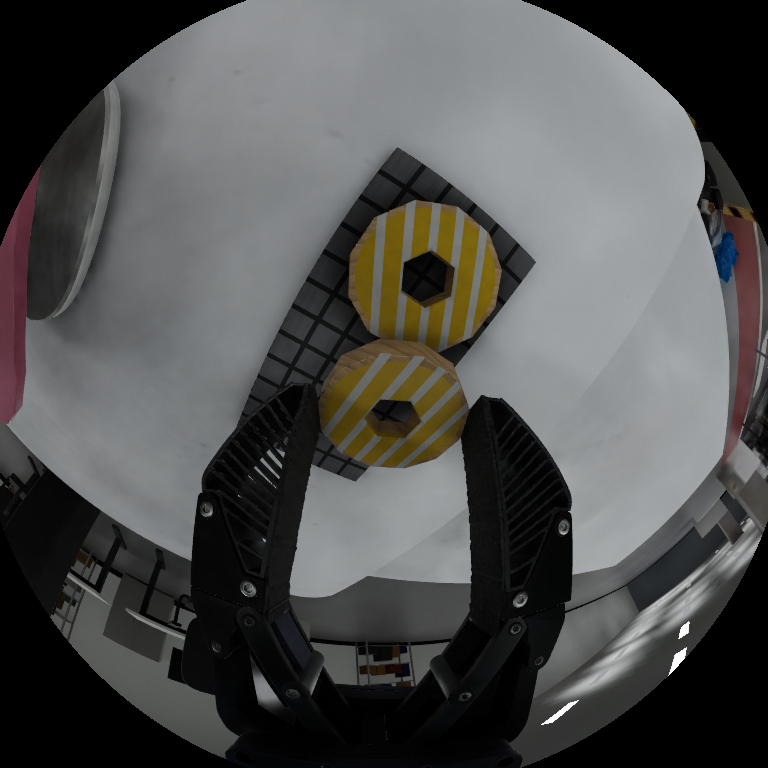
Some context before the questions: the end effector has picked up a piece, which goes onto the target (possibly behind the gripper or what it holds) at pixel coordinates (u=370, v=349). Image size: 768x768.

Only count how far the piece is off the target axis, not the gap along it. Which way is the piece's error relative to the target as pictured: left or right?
Right
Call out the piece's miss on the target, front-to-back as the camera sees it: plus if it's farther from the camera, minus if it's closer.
+17.5 mm
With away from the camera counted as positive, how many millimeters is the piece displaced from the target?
17.5 mm
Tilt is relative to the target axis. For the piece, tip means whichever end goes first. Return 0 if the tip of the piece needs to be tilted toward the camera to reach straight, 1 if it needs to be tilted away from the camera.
1
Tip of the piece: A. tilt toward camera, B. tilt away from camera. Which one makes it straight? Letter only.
B
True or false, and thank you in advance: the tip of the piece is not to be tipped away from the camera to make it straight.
False
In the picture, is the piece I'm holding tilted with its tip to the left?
No
